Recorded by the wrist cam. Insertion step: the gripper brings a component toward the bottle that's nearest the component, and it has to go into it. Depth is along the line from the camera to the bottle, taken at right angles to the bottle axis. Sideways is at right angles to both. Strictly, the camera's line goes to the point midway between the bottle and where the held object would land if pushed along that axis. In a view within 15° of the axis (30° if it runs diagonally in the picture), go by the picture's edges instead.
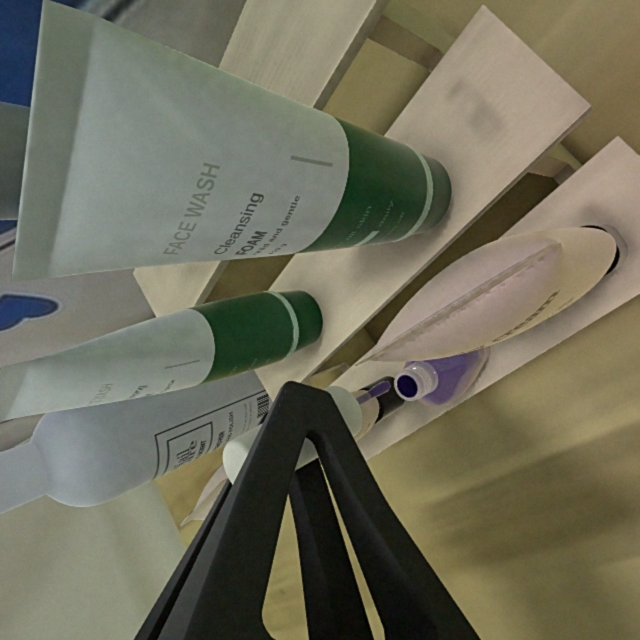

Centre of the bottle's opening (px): (406, 386)
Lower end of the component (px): (387, 385)
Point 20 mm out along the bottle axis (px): (378, 403)
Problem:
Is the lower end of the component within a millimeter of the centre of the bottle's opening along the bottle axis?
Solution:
No
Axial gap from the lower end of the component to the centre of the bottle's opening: 13.8 mm
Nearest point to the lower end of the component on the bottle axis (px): (387, 397)
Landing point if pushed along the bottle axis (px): (406, 374)
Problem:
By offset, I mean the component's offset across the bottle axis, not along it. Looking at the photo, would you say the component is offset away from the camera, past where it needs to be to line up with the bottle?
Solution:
No
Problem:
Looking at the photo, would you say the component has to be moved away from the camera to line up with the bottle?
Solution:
Yes
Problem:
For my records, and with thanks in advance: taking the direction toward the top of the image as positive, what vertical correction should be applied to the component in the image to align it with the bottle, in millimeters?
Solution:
-4.1 mm
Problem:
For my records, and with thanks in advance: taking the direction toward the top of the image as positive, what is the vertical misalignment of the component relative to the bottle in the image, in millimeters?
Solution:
+4.1 mm
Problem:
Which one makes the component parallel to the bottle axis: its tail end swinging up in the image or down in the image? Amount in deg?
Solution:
0°
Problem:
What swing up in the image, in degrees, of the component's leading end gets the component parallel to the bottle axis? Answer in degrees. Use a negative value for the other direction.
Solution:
0
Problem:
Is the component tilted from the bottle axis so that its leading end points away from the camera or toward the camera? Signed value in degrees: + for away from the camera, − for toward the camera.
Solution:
0
